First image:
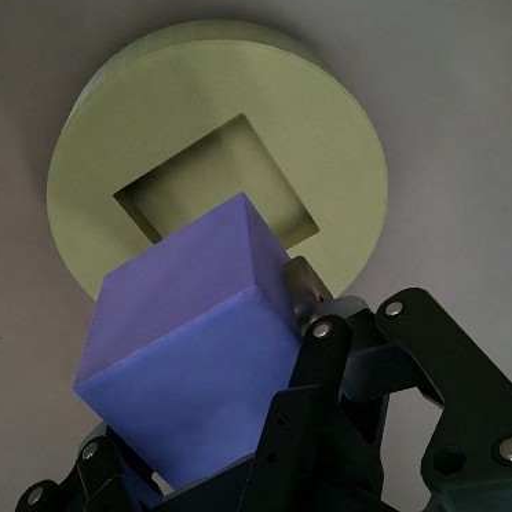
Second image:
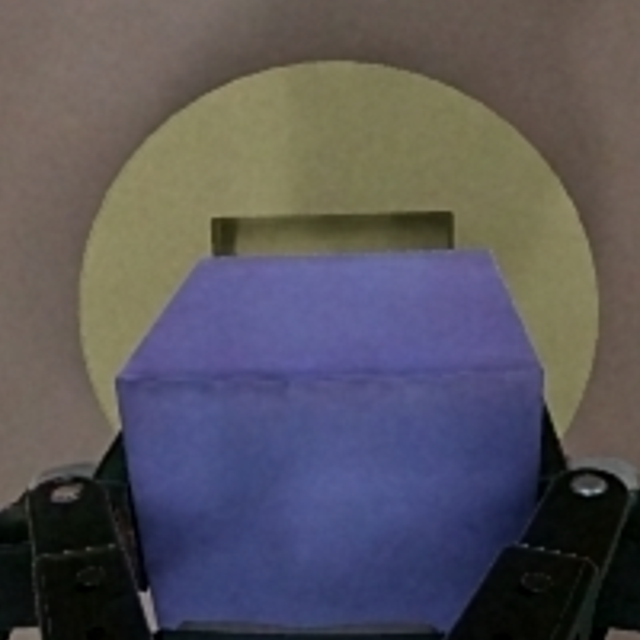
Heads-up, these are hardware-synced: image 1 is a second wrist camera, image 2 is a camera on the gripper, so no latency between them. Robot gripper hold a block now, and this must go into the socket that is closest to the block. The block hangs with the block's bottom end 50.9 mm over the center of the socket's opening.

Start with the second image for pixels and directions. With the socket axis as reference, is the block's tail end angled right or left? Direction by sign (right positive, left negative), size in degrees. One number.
0

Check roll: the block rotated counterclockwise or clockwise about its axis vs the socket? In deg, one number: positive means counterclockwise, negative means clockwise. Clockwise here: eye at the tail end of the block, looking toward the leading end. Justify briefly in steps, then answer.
Across its leading end, its midline runs from [211, 389] to [489, 382]
Matched to the socket, that would run from [211, 387] to [489, 383]
So it's rolled about 1° counterclockwise
So: +1

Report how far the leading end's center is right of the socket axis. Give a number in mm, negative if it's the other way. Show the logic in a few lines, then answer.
Leading end at [349, 387], socket at [335, 332]
Gap along the axis ≈ 50.9 mm
Pushed straight in, it lands at [354, 317]
Its miss has a component of 18.1 px right
Scale that way ≈ 3.65 px/mm
Offset = 18.1 / 3.65 = 5.0 mm
So: +5.0

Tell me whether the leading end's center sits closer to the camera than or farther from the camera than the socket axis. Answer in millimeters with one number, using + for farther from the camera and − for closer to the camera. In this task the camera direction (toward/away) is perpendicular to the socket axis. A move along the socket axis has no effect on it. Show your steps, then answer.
The second image: leading end at [349, 387], socket at [335, 332]
The first image: leading end at [218, 294], socket at [218, 213]
Let g be the gap along the axis, d the offset away from the second image's camera, and s the offset to the right in the second image
s ≈ 5.0 mm
In the second image it looks 11.4 mm out along the axis: 0.32 g + 0.95 d - 0.03 s = 11.4
In the first image it looks 29.9 mm out along the axis: 0.48 g - 0.82 d + 0.3 s = 29.9
Solving: g = 50.7 mm, d = -4.9 mm
So: -4.9

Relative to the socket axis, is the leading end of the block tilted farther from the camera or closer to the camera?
closer
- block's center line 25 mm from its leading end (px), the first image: [220, 335]
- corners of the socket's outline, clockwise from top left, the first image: [111, 194], [242, 111], [320, 230], [198, 298]
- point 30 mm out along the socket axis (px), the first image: [222, 249]
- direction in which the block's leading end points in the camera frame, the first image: [-0.01, -0.46, 0.89]
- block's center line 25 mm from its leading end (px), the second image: [344, 444]
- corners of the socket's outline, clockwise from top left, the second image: [210, 217], [453, 210], [453, 438], [226, 440]
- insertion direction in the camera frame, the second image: [0.06, -0.12, 0.99]
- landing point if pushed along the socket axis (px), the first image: [213, 226]

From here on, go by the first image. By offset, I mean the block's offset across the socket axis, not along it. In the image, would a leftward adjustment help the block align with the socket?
No
